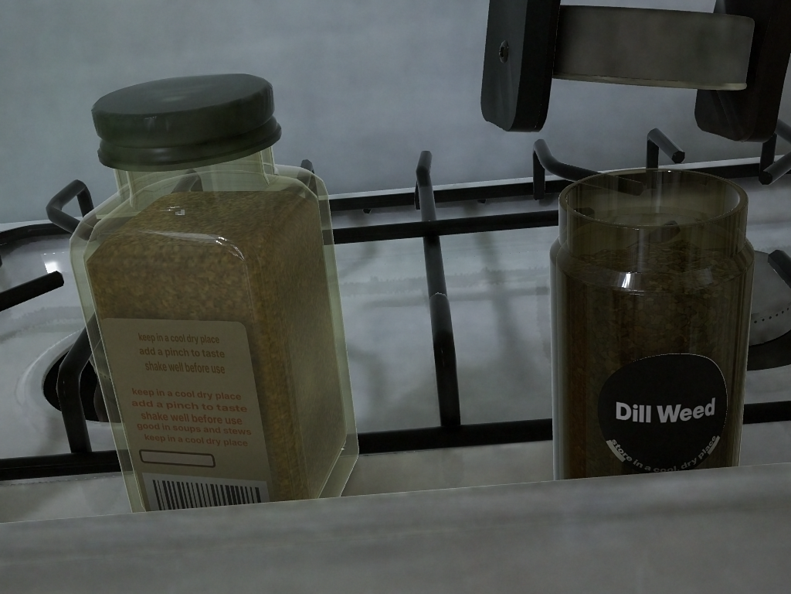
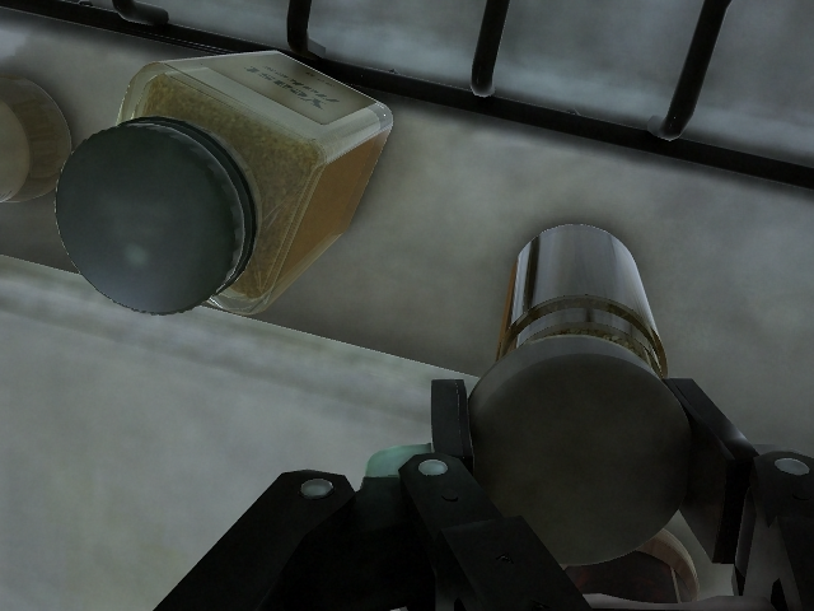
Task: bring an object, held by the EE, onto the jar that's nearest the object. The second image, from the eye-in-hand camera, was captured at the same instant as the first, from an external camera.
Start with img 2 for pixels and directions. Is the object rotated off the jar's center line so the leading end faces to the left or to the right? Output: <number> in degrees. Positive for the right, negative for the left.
-11
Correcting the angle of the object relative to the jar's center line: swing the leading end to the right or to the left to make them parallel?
right
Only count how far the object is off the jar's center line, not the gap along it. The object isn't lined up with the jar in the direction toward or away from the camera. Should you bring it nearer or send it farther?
Farther
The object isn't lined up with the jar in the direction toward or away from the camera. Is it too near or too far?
Too near
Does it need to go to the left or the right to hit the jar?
right
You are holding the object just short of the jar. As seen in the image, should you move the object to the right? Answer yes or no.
Yes
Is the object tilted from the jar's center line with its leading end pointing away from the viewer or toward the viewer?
away
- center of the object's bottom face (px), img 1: (630,80)
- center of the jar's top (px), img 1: (651,195)
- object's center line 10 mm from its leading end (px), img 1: (636,30)
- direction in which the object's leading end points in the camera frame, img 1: [-0.06, 0.96, 0.27]
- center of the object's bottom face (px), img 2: (566,436)
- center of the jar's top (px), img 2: (580,397)
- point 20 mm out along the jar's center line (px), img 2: (583,439)
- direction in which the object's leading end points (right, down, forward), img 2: [0.01, -0.23, 0.97]
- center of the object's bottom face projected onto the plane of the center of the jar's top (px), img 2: (564,385)
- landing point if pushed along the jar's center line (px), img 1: (628,194)
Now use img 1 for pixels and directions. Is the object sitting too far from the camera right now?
Yes
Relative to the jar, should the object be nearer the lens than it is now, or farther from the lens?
Nearer
